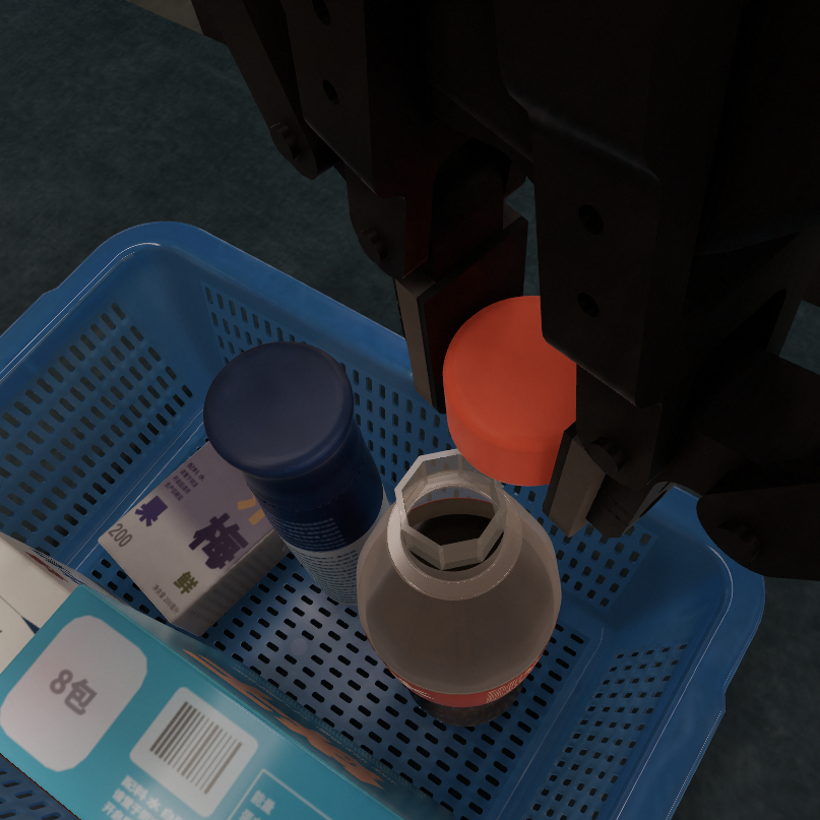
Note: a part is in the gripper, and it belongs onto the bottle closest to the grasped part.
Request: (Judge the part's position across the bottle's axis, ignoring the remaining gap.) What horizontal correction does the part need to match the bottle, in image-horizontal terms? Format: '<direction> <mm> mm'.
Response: left 14.6 mm
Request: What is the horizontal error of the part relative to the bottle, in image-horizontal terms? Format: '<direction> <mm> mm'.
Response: right 14.6 mm
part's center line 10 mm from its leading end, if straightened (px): [531, 387]
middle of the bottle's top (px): [450, 498]
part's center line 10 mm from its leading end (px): [530, 387]
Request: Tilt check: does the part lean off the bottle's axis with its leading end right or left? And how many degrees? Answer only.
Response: 1° right
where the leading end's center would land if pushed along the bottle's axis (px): [520, 467]
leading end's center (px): [527, 415]
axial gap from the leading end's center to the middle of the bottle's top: 22.3 mm
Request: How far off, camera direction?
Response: 7.8 mm too far from the camera.
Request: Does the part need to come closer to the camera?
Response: Yes.
